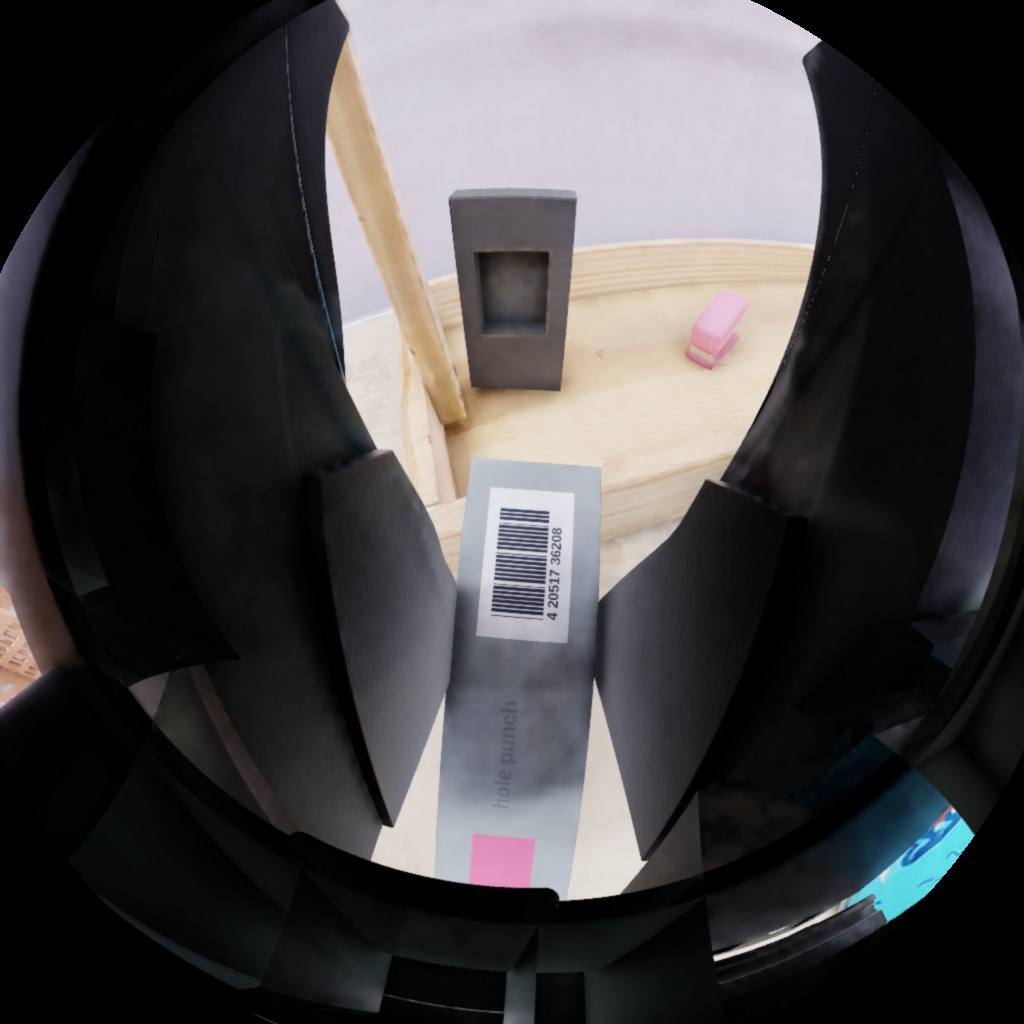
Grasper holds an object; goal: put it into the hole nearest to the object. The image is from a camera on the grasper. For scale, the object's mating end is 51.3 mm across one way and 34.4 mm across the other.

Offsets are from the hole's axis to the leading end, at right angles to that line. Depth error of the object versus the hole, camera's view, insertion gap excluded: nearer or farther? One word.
nearer
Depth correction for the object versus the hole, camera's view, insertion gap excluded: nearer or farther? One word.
farther
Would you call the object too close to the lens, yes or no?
Yes
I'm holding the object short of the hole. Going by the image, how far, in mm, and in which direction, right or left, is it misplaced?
17.7 mm, right
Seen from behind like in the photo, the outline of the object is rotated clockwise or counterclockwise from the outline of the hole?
clockwise
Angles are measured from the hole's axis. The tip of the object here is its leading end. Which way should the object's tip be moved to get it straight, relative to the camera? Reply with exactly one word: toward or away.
away
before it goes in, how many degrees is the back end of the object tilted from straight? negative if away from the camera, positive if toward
-9.5°
